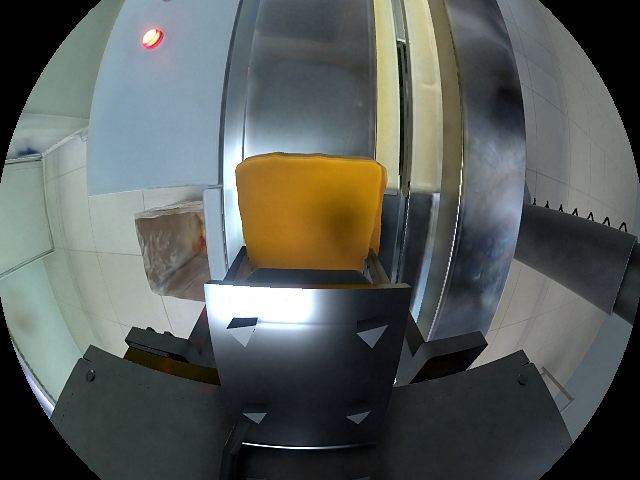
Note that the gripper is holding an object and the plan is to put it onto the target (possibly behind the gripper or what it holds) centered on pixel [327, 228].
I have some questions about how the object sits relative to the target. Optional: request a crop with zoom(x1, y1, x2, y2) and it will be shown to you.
zoom(190, 40, 480, 330)
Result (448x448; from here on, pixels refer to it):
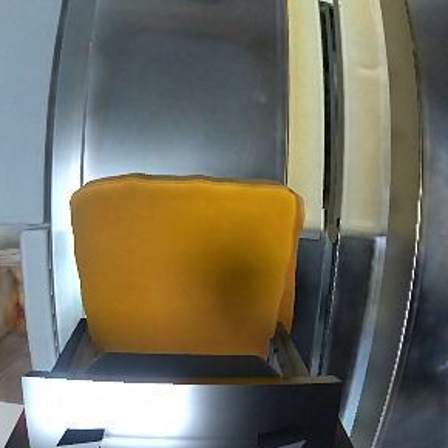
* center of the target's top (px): (211, 291)
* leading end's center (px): (180, 287)
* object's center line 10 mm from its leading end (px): (180, 301)
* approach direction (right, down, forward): [-0.03, -0.27, 0.96]
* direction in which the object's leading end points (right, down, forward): [-0.04, -0.51, 0.86]
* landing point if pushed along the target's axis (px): (181, 277)
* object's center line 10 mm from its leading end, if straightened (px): (180, 294)
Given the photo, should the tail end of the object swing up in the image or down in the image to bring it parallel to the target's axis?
up
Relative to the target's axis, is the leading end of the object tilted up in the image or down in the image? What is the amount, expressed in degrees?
up, 15°
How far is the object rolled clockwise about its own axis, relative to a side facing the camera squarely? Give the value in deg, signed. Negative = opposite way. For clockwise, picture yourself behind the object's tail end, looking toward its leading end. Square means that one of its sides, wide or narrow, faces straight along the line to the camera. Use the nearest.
0
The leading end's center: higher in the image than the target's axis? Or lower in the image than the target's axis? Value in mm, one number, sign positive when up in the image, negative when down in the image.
6.2
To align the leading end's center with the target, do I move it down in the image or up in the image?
down
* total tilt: 15°
